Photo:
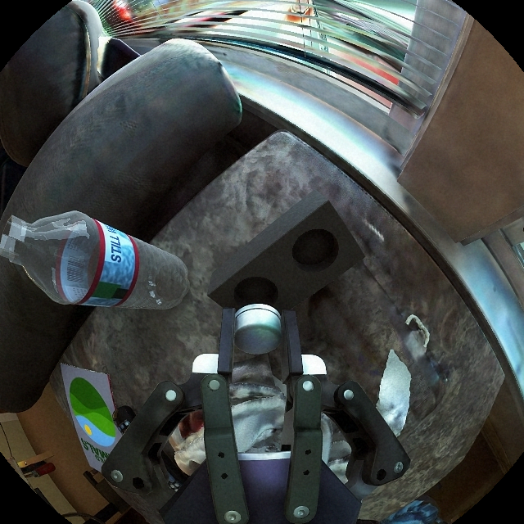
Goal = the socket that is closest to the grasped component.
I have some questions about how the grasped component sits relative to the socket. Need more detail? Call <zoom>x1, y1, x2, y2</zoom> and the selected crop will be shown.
<zoom>200, 250, 310, 360</zoom>
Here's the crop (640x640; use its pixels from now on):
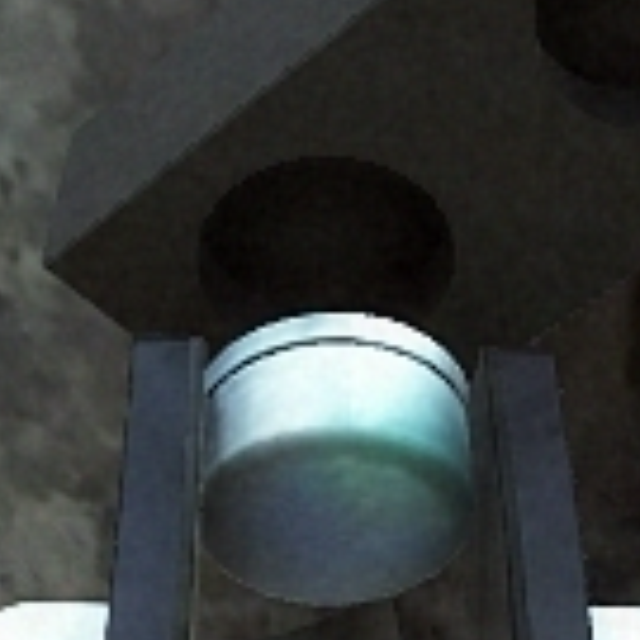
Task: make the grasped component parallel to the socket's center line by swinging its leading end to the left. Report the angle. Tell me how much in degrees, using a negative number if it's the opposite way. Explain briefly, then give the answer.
Leading end at [332, 415]
10 mm back along its center line: [336, 488]
If it were straight, that would be at [335, 488]
The difference has a component of 1.0 px to the right
At about 10.3 px/mm, that's 1.0 / 10.3 = 0.1 mm
Its rear end leans asin(0.1 / 10) = 1° that way, so its leading end points to the left
Final answer: -1
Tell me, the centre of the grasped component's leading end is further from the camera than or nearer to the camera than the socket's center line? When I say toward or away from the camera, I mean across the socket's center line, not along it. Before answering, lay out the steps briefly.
Leading end at [332, 415], socket at [325, 263]
Gap along the axis ≈ 21.3 mm
Pushed straight in, it lands at [325, 284]
Its miss has a component of 20.9 px further from the camera
Scale that way ≈ 6.69 px/mm
Offset = 20.9 / 6.69 = 3.1 mm
Final answer: Further
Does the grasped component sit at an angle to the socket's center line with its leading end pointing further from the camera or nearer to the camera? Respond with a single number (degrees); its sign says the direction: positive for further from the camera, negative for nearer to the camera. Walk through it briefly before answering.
If it were straight, the grasped component would be seen about 46° from end-on
It's seen about 46° from end-on
Its rear end leans 46 - 46 = 0°
Final answer: 0
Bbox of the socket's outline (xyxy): [196, 156, 454, 358]
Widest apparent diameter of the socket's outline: 259 px
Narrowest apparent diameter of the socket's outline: 201 px
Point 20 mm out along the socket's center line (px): [331, 385]
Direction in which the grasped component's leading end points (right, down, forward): [-0.06, -0.51, 0.86]
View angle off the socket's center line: 39°
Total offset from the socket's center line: 3.1 mm
